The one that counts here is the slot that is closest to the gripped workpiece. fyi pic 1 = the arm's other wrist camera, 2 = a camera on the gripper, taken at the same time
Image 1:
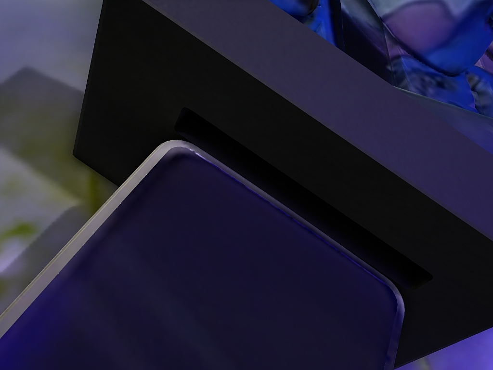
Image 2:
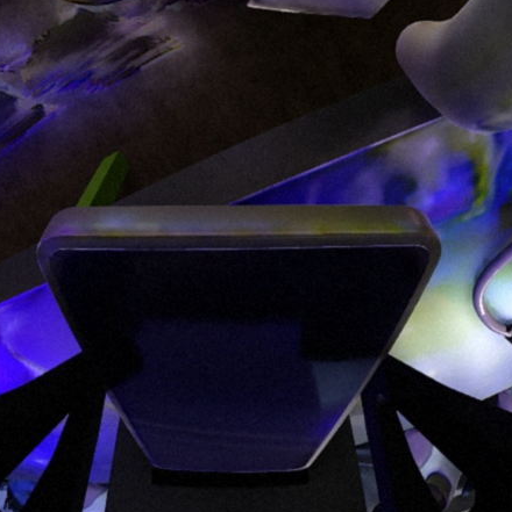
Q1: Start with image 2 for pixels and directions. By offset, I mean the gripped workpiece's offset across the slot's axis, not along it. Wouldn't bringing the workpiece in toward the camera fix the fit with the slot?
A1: Yes

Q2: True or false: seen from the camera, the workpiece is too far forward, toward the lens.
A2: False

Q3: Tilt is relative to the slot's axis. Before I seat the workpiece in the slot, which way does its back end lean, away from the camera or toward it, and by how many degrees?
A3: Toward the camera, by 5 degrees.

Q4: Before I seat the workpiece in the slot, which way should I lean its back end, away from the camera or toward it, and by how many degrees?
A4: Away from the camera, by 5 degrees.
